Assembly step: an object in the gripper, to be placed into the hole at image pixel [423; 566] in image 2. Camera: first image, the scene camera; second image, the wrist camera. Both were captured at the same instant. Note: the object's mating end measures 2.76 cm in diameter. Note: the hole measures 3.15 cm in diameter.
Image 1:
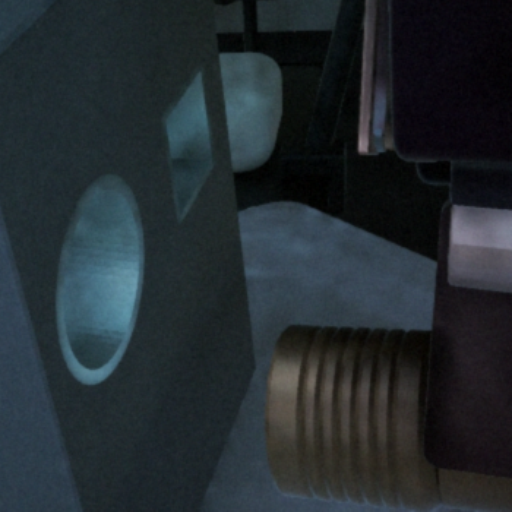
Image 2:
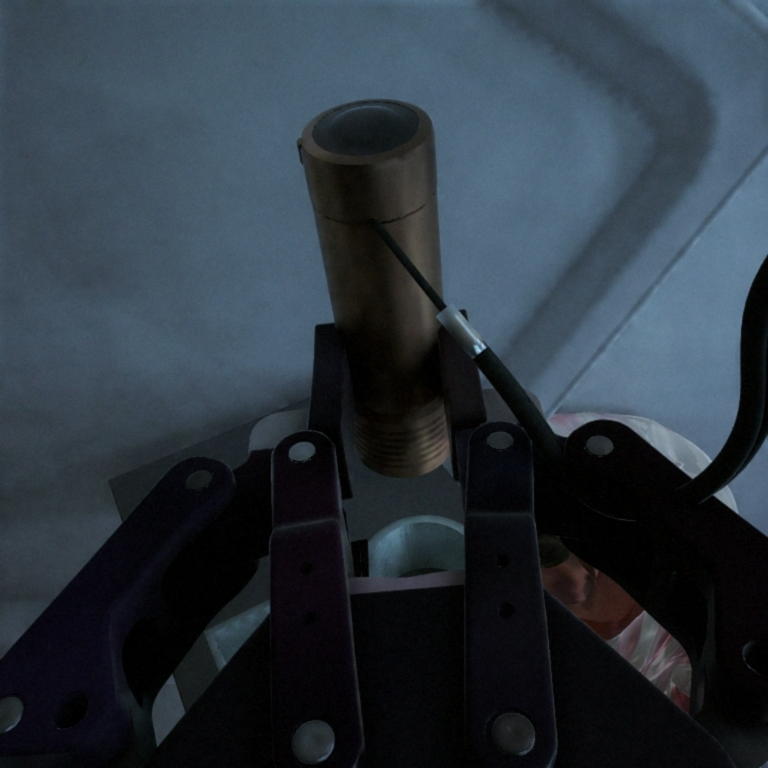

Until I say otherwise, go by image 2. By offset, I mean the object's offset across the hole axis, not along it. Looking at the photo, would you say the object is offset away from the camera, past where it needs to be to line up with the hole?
Yes
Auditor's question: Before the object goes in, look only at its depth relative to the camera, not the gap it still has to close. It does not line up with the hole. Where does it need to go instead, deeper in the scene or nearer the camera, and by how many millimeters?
Nearer the camera, 18.6 mm
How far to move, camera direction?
18.6 mm toward the camera.
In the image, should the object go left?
No
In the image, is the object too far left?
Yes
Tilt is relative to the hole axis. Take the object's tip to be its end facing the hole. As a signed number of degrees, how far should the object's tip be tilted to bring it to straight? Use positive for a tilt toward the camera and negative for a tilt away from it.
+5°
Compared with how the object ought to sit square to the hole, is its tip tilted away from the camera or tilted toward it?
Away from the camera
